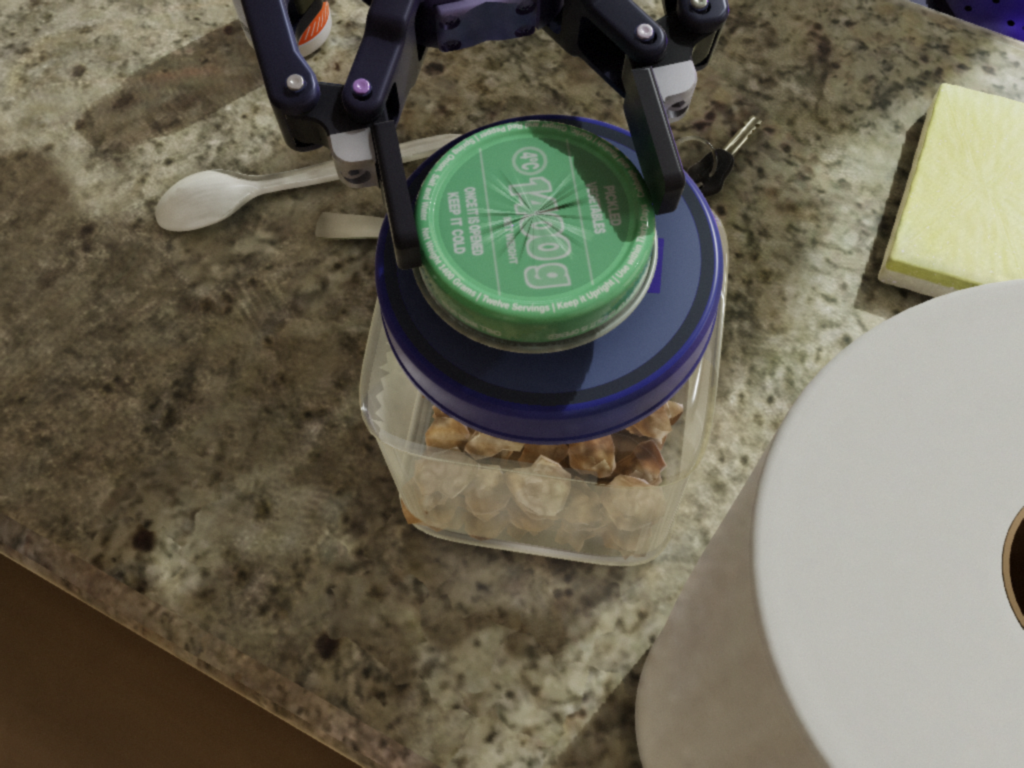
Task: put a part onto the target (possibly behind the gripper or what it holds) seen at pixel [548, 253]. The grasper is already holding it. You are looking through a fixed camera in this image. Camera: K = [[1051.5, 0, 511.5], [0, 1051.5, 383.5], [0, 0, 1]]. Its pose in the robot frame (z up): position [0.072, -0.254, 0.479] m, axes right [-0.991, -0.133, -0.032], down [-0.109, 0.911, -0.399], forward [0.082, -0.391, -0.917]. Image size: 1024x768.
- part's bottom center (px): (533, 244)
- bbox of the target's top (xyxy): [376, 112, 721, 413]
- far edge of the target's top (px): (545, 111)
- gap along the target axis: 22.9 mm
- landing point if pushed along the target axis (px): (534, 281)
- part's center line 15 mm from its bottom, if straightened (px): (533, 217)

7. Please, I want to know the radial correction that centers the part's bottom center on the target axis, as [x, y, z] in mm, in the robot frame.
[-3.0, -11.0, 0.0]

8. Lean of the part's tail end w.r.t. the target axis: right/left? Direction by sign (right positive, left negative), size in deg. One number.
+1

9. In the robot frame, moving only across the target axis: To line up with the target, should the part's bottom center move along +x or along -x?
-x

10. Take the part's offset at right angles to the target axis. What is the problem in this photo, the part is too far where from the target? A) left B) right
A

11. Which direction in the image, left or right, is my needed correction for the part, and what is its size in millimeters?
Right, 4.5 mm

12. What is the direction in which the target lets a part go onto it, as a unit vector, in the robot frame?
[0.00, 0.00, -1.00]

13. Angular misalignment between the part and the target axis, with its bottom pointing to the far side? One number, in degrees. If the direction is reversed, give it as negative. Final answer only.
-2

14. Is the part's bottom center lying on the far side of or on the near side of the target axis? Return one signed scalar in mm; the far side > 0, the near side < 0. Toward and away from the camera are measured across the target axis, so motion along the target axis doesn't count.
-10.5

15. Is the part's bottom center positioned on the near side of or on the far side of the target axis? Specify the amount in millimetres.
near side, 10.5 mm
